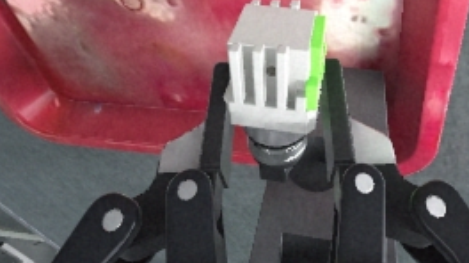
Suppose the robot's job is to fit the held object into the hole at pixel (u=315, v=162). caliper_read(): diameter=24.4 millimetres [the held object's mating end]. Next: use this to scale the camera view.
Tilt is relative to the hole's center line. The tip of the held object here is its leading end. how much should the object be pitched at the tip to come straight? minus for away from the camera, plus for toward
-2°
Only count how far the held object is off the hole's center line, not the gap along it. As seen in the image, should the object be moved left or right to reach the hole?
Right
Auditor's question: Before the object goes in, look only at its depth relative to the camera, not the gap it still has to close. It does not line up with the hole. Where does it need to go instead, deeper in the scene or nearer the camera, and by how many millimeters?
Deeper in the scene, 9.2 mm
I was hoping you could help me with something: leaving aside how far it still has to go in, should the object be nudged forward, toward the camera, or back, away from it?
back
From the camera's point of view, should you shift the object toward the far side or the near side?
The far side
